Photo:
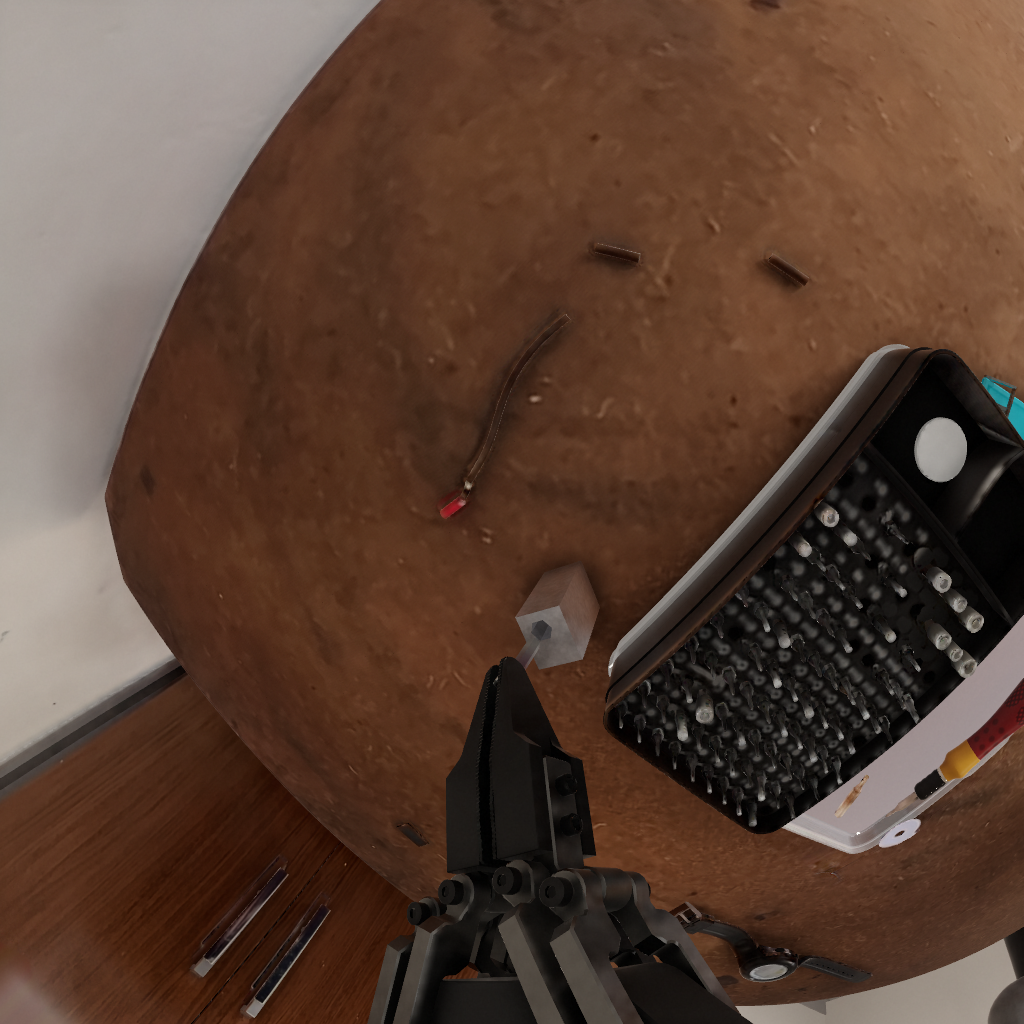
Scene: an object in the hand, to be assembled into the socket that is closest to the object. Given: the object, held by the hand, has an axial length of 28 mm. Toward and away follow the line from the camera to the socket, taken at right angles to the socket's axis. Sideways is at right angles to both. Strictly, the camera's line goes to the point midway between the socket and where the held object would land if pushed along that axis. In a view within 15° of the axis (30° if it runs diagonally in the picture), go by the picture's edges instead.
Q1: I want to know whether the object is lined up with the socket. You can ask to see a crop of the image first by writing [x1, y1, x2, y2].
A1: [480, 590, 580, 690]
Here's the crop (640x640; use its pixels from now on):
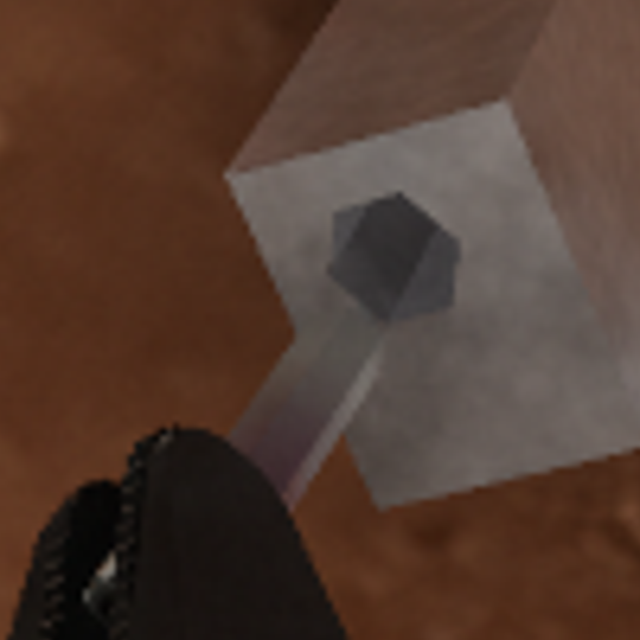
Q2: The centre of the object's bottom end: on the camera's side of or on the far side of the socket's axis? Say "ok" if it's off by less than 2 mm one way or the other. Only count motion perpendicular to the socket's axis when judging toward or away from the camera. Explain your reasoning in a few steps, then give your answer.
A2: Leading end at [345, 344], socket at [393, 259]
Gap along the axis ≈ 2.9 mm
Pushed straight in, it lands at [359, 317]
Its miss has a component of 67.2 px away from the camera
Scale that way ≈ 16.45 px/mm
Offset = 67.2 / 16.45 = 4.1 mm
Answer: Far side
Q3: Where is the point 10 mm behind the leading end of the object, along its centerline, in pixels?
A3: [283, 437]
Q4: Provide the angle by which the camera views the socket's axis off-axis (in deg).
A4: 31°
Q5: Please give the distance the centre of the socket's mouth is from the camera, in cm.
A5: 17.1 cm
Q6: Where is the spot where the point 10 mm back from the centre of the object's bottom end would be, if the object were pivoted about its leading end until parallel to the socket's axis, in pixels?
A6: [292, 441]
